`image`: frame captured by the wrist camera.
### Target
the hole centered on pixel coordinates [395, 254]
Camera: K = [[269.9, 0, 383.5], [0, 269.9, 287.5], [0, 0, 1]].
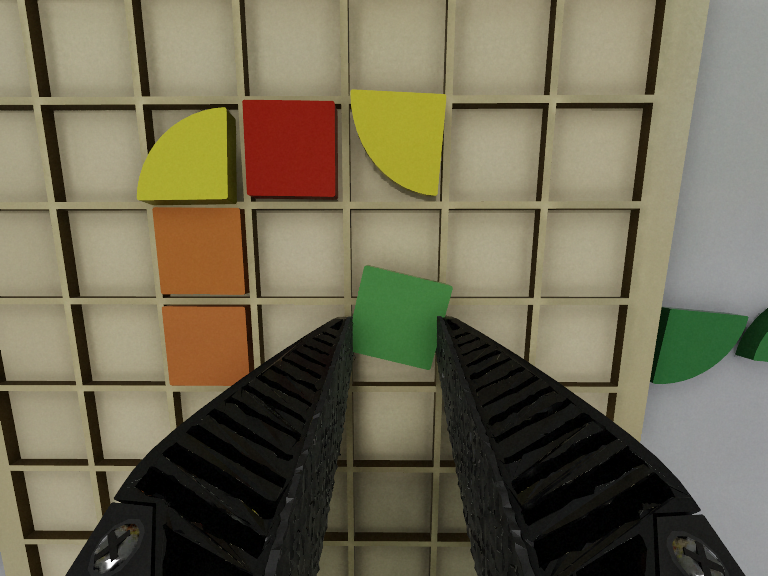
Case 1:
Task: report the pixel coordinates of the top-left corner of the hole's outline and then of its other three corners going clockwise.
(349, 208), (442, 208), (439, 298), (350, 298)

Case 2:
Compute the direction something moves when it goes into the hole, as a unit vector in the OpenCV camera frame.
[0.01, -0.13, 0.99]

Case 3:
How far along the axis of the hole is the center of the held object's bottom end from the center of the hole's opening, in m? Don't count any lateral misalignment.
Can't tell exactly from nearly end-on: roughly 0.0000 to 0.0110 m. A look from the side would settle it.

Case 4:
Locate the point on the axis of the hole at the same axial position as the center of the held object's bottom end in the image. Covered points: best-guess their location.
(395, 254)

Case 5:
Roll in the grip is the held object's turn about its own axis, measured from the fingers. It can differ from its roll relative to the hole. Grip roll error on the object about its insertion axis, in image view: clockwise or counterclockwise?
clockwise

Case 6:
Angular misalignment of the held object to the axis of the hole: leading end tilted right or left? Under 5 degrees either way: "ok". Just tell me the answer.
ok

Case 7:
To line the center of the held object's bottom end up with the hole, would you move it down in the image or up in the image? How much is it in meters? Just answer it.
up, 0.0189 m

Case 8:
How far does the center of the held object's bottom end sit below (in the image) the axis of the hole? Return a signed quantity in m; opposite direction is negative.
+0.0189

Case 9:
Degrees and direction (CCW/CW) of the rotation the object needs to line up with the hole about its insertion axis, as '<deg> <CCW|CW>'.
13.1 CCW

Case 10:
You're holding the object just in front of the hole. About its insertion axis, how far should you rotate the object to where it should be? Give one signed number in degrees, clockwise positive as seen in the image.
-13.1°

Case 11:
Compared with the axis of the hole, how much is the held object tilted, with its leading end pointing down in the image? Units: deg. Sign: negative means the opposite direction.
-0.4
